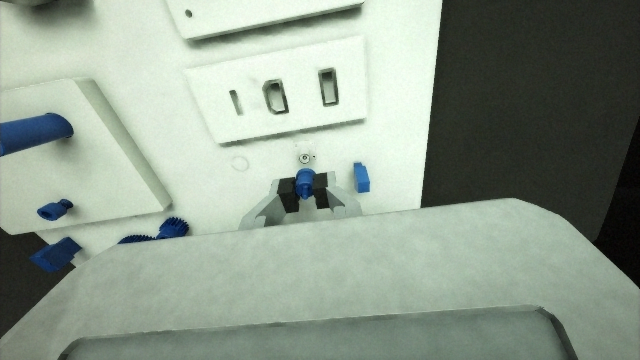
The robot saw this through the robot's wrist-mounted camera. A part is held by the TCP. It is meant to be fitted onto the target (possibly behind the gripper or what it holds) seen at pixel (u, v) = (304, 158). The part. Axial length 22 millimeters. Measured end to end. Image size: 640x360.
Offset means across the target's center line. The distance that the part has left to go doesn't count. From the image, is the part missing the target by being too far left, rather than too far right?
No
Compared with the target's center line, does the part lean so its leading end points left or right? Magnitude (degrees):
0.3 degrees right
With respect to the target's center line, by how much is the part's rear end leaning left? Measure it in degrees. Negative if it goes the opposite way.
0.3
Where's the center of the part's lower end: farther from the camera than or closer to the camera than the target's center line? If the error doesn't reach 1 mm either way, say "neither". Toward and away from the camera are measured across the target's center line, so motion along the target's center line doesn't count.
Farther
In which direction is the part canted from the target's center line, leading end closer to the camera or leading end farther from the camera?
Closer
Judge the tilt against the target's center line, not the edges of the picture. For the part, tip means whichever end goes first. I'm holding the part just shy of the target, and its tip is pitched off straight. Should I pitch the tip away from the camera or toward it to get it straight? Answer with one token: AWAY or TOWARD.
AWAY
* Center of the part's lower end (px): (306, 176)
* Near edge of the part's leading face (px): (307, 167)
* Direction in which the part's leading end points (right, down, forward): [-0.01, -0.62, 0.78]
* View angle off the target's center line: 24.0 degrees
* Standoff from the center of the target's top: 16 mm
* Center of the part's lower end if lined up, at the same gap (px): (303, 168)
